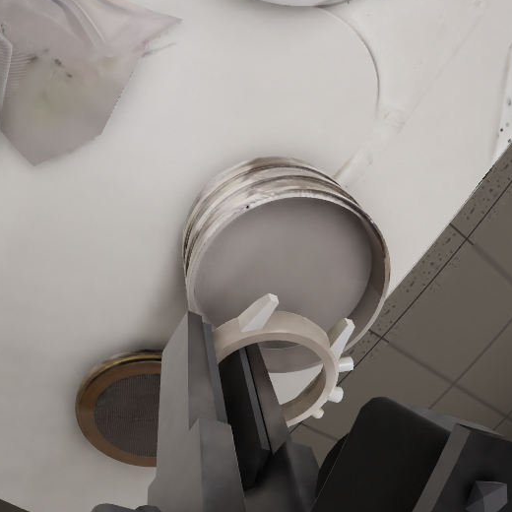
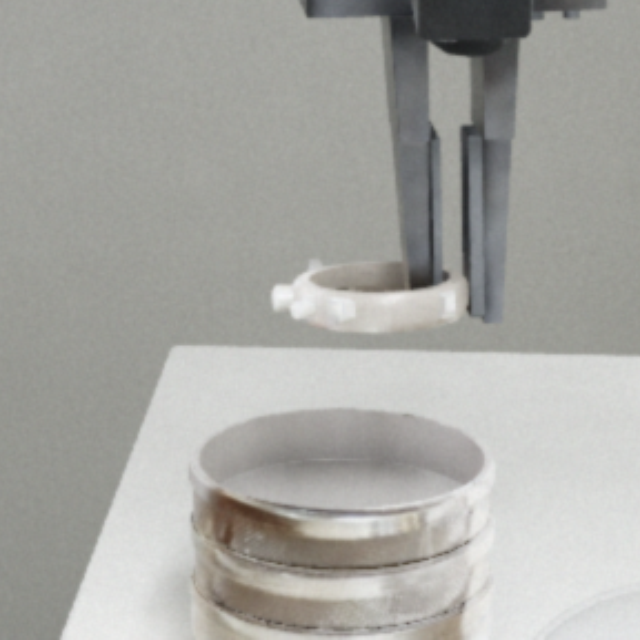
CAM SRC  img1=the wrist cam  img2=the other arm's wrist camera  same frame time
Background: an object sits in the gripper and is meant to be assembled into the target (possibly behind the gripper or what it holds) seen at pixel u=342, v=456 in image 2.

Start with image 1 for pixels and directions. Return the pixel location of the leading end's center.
(262,365)

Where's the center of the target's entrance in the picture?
(292,290)

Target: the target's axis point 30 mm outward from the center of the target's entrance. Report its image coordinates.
(316,342)

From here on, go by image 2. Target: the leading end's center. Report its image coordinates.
(380,315)

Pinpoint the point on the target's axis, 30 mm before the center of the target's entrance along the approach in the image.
(343,328)

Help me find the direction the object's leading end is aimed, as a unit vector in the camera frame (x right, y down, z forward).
[0.02, 0.99, 0.10]

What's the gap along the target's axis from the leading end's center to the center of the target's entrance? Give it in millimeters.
28.8 mm

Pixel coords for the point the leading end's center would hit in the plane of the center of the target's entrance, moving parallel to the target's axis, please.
(378,436)

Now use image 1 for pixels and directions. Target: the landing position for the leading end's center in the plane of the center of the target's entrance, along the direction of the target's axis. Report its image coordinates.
(247,312)

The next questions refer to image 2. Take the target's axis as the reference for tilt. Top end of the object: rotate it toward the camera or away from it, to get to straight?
Toward

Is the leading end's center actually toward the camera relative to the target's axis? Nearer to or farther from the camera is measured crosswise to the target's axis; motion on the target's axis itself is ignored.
No

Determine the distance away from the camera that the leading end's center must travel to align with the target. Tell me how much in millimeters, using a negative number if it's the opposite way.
-14.1
